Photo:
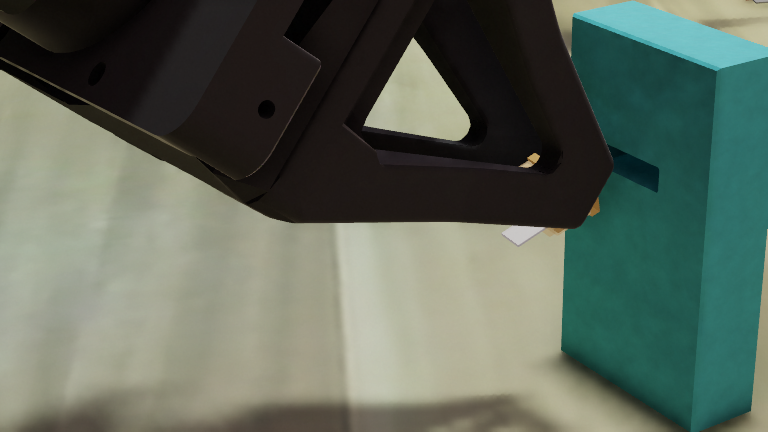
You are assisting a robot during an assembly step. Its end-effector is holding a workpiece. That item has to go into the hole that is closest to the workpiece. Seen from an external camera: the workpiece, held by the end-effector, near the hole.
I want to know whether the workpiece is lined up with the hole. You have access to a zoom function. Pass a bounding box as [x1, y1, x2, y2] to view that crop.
[468, 30, 768, 330]
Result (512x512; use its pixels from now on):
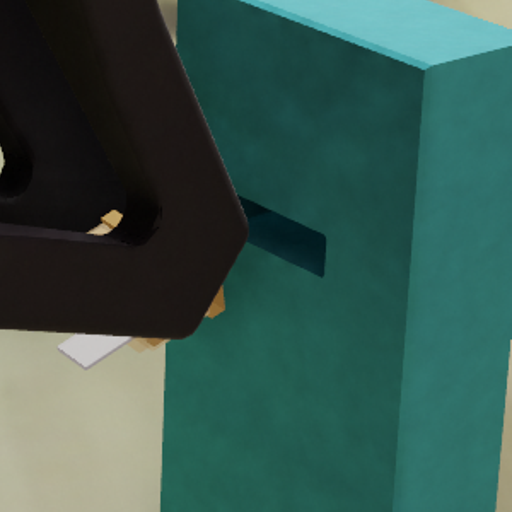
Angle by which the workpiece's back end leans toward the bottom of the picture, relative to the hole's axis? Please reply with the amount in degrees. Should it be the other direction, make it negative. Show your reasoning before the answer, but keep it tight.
Leading end at [168, 258]
10 mm back along its center line: [100, 303]
If it were straight, that would be at [96, 278]
The difference has a component of 24.5 px toward the bottom of the picture
At about 9.12 px/mm, that's 24.5 / 9.12 = 2.7 mm
Its back end leans asin(2.7 / 10) = 16° that way, so its leading end points toward the top of the picture
So: 16
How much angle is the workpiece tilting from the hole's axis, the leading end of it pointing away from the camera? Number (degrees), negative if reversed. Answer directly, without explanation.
-7
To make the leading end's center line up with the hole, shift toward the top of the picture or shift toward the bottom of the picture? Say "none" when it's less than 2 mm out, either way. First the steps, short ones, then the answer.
Leading end at [168, 258], hole at [268, 230]
Gap along the axis ≈ 15.3 mm
Pushed straight in, it lands at [273, 229]
Its miss has a component of 0.1 px toward the top of the picture
Scale that way ≈ 8.77 px/mm
Offset = 0.1 / 8.77 = 0.0 mm
So: none
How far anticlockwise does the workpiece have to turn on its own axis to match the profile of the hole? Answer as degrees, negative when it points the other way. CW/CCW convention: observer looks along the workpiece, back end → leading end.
9
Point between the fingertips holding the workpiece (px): [158, 261]
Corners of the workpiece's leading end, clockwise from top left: [112, 208], [223, 280], [226, 310], [116, 237]
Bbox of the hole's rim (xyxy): [214, 184, 326, 278]
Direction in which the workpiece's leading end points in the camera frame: [0.79, -0.50, 0.36]
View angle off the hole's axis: 52°
